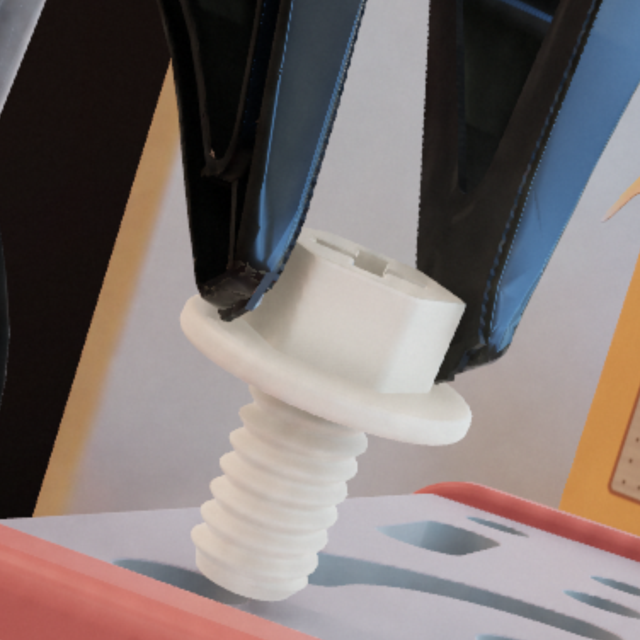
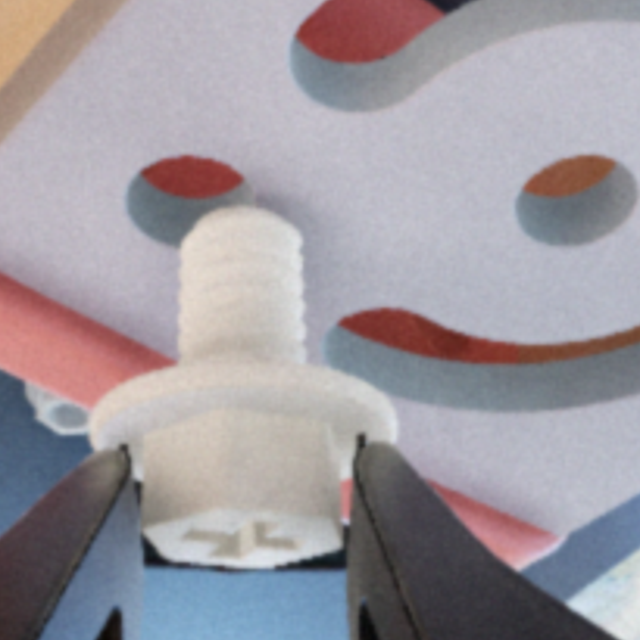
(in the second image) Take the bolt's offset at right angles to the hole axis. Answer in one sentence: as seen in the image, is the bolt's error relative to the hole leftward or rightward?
Its error is rightward.
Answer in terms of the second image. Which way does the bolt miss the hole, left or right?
right
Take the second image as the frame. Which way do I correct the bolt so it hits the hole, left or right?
left
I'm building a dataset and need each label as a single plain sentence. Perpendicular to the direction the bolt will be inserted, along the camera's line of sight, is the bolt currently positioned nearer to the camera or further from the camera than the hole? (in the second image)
It is positioned further from the camera.
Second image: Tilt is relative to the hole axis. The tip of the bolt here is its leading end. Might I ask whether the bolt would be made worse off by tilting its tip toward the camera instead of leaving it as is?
Yes
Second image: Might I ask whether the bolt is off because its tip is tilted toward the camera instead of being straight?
Yes
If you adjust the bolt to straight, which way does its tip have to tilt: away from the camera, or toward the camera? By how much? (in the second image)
Away from the camera, 12 degrees
